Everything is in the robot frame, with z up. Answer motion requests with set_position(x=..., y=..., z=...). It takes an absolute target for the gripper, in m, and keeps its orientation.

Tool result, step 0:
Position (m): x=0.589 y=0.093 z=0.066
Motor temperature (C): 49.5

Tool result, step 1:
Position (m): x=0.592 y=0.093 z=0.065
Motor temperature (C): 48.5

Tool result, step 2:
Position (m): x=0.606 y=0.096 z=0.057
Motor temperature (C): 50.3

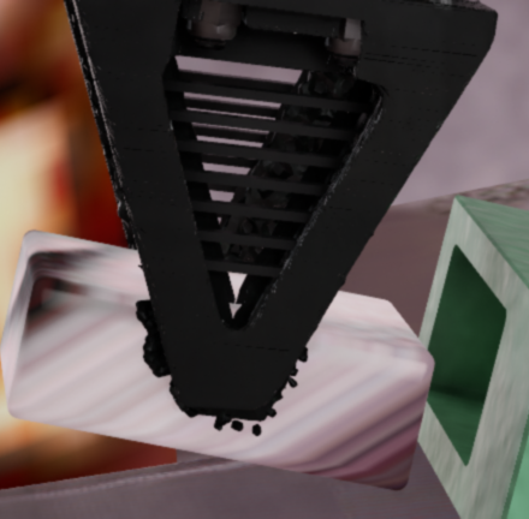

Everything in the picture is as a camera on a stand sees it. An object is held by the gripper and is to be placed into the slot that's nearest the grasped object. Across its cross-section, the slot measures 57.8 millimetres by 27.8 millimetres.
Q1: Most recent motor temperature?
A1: 50.3 C
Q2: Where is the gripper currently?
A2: x=0.606 y=0.096 z=0.057
